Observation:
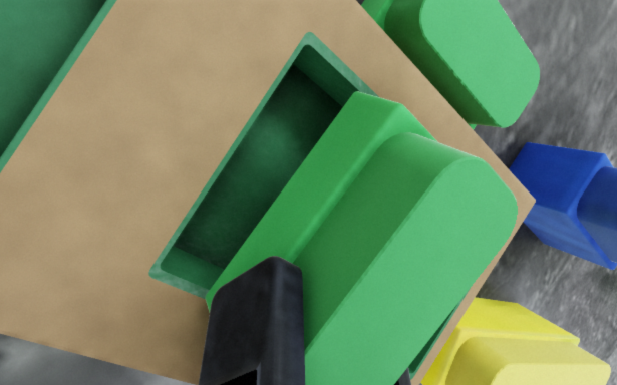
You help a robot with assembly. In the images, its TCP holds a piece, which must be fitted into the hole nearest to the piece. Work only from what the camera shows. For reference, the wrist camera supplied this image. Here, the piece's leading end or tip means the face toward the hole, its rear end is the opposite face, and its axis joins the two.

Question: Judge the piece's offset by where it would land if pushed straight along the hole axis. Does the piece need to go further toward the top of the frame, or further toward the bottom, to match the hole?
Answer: Further toward the top
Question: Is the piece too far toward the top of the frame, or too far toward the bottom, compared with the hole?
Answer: Too far toward the bottom
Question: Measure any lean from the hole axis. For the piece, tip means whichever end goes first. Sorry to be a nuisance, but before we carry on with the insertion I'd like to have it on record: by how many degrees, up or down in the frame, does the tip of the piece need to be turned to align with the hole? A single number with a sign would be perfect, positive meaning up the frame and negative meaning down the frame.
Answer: -7°
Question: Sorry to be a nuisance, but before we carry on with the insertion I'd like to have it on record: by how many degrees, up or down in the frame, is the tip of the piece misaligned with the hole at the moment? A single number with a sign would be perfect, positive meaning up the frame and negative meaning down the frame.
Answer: +7°
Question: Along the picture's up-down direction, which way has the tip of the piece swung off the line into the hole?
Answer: Upward
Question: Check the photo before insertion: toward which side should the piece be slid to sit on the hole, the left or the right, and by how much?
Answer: The left, 8.4 mm
